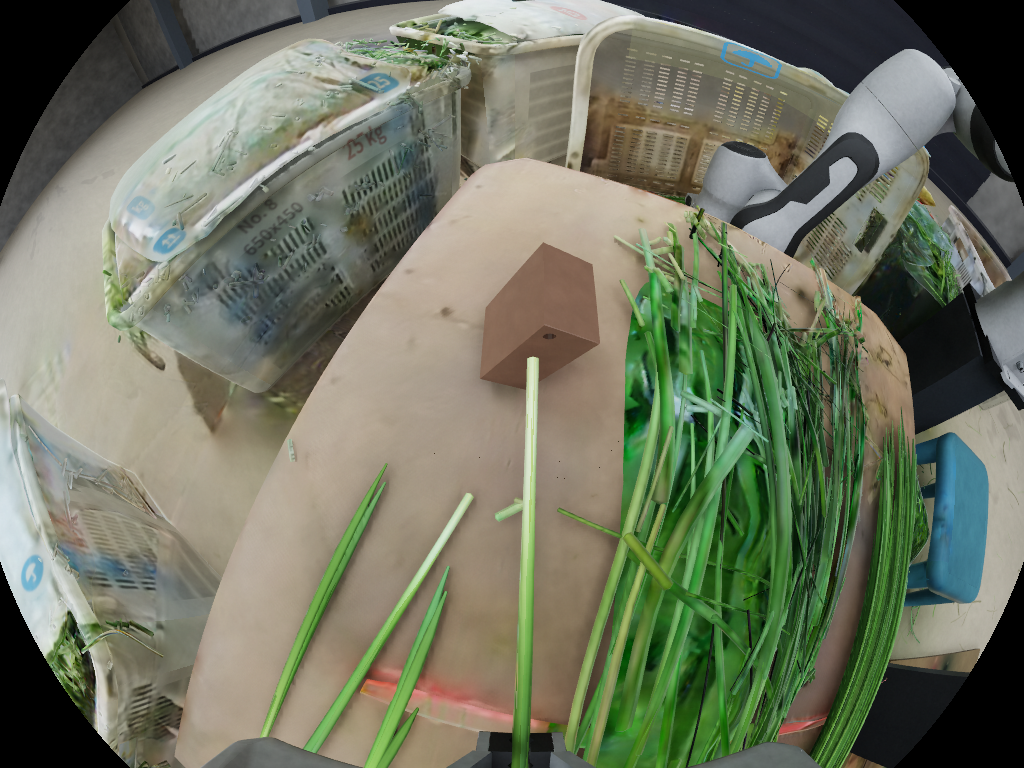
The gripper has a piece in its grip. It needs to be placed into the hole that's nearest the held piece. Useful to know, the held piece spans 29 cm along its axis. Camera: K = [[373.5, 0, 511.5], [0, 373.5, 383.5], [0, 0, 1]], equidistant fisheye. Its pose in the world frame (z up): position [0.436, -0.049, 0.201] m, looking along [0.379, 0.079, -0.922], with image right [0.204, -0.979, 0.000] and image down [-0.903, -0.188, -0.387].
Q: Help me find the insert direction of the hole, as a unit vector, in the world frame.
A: [0.99, 0.17, 0.00]
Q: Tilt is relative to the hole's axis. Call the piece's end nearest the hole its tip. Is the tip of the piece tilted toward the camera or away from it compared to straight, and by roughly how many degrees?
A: Toward the camera, 7°
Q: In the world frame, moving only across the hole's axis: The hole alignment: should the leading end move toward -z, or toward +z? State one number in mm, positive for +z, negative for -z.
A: 0.0
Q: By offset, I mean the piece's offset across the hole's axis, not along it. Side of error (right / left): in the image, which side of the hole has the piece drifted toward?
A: Left
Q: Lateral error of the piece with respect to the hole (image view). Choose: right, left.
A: Left
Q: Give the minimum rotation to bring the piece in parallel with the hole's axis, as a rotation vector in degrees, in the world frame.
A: [-1, 7, 0]
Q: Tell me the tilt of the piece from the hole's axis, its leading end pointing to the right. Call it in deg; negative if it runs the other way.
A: 0
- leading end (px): (533, 356)
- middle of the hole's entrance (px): (549, 336)
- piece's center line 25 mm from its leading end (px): (531, 415)
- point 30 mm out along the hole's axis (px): (549, 402)
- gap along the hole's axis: 10.0 mm
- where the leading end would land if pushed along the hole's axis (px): (533, 335)
